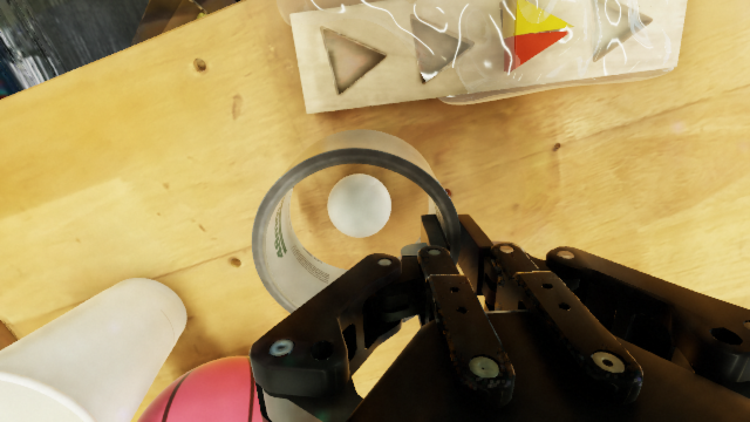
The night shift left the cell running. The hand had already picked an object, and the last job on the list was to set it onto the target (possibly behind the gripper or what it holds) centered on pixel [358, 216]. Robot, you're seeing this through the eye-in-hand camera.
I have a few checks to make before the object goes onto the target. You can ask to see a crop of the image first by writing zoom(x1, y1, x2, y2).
zoom(230, 80, 490, 340)
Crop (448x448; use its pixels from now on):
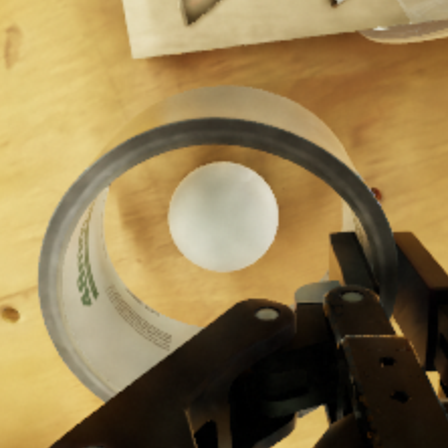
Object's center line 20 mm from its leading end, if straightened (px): (218, 245)
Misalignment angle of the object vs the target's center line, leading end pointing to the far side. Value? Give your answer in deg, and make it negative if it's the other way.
-2.2
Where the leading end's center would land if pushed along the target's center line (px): (221, 220)
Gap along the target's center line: 3 mm
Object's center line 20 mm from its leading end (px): (218, 247)
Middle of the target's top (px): (221, 235)
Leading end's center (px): (221, 223)
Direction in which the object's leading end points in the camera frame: [0.00, -0.37, 0.93]
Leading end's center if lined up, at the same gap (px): (221, 238)
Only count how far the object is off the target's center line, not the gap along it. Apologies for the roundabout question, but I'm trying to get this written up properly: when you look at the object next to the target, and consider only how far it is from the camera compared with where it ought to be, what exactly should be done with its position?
Move it farther from the camera
